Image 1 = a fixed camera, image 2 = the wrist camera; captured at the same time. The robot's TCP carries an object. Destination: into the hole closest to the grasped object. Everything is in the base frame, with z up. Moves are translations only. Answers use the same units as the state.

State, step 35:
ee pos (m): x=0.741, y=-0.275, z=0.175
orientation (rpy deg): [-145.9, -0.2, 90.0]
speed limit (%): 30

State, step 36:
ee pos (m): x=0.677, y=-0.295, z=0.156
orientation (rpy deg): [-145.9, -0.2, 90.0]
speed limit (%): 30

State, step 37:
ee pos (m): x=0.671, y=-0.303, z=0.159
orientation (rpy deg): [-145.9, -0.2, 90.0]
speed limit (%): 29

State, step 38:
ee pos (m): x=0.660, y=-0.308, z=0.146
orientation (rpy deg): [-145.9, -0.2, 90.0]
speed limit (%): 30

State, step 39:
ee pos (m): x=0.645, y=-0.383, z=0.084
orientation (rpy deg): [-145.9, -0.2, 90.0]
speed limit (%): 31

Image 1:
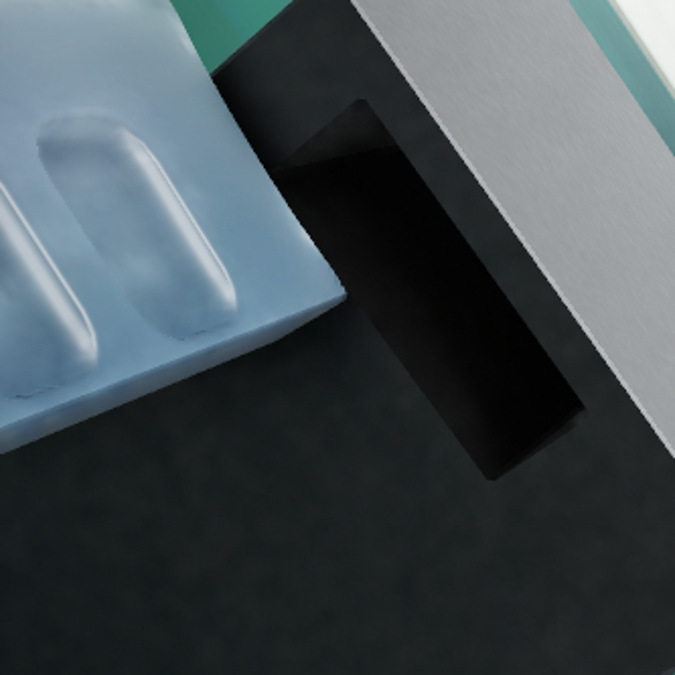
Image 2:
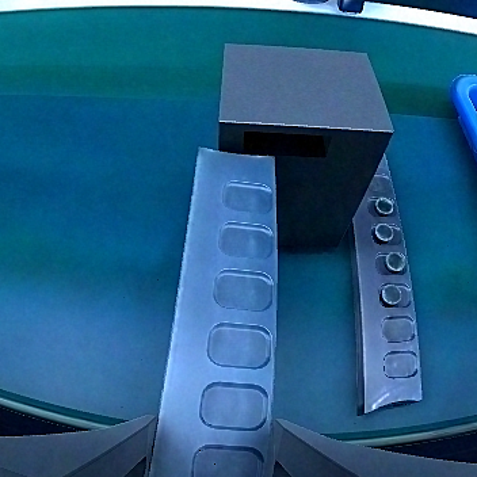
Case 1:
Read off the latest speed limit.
31%
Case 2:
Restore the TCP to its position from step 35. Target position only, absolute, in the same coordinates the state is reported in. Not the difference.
x=0.741, y=-0.275, z=0.175
